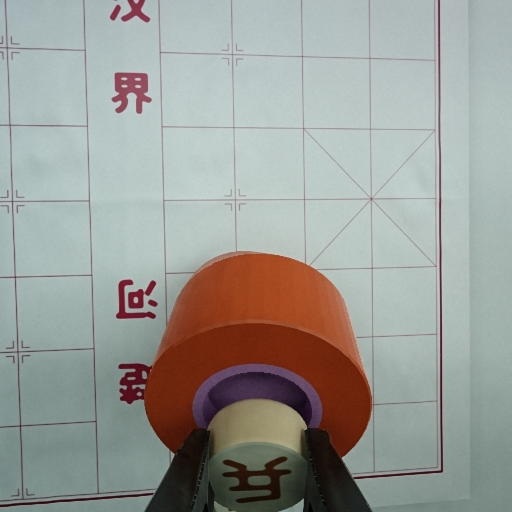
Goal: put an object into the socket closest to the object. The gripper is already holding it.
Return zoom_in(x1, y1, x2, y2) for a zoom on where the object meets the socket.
zoom_in(160, 292, 380, 512)
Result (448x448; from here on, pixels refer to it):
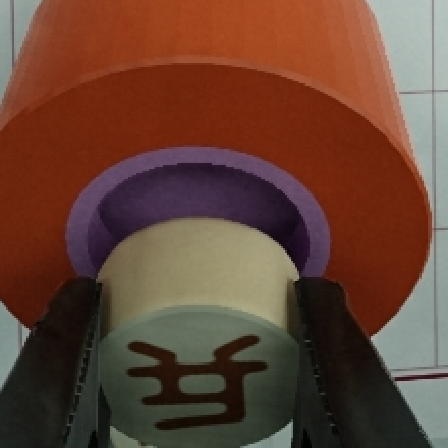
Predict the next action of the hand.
Shift the object 2.5 mm toward the viewer. Then guide it straight in.
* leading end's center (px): (198, 288)
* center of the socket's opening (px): (197, 246)
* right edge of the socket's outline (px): (309, 251)
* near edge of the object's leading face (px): (201, 211)
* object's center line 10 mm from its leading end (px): (198, 364)
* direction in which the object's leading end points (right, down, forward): [0.00, -0.45, 0.89]
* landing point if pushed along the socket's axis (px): (199, 260)
